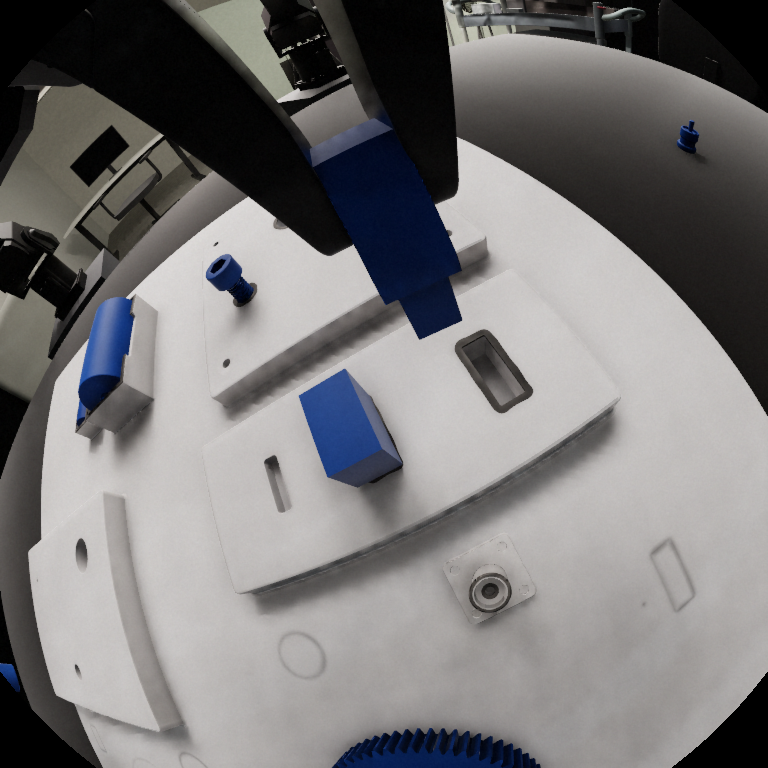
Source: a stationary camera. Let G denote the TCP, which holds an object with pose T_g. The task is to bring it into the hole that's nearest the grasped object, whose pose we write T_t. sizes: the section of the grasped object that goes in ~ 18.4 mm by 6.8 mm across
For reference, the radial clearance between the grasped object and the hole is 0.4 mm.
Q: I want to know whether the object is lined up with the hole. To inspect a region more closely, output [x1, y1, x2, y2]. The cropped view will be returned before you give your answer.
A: [230, 10, 680, 460]
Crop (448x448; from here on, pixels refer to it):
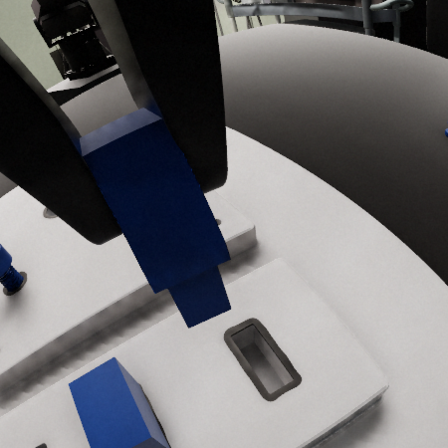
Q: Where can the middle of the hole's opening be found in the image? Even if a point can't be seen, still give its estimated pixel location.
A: (261, 356)
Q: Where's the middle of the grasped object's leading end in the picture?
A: (190, 279)
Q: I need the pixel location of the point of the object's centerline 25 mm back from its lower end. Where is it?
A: (121, 138)
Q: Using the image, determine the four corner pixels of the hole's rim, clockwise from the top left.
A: (229, 335), (253, 322), (294, 379), (269, 395)
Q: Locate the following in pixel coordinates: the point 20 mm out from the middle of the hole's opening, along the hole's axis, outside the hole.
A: (260, 312)
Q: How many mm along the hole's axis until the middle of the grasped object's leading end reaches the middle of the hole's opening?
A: 35.9 mm
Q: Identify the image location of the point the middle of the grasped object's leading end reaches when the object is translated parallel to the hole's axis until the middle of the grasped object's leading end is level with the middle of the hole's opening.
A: (218, 371)
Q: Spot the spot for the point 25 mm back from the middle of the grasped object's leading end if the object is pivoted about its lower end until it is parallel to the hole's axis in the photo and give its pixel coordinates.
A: (139, 139)
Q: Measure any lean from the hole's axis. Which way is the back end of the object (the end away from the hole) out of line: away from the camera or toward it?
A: Away from the camera
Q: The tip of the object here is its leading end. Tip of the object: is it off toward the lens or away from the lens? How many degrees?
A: Toward the lens, 6°
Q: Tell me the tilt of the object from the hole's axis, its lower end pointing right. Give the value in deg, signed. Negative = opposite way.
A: 5
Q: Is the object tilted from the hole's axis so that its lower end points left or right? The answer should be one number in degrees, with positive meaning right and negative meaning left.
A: 5
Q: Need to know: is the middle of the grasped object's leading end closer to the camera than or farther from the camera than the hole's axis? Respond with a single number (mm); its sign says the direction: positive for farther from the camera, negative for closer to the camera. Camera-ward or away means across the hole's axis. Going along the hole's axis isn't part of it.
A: -2.5
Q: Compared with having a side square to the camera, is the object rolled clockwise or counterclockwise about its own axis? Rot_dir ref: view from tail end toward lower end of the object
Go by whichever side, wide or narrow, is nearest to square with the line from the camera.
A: counterclockwise
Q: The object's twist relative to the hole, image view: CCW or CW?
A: CW
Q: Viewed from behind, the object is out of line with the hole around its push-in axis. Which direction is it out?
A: Clockwise
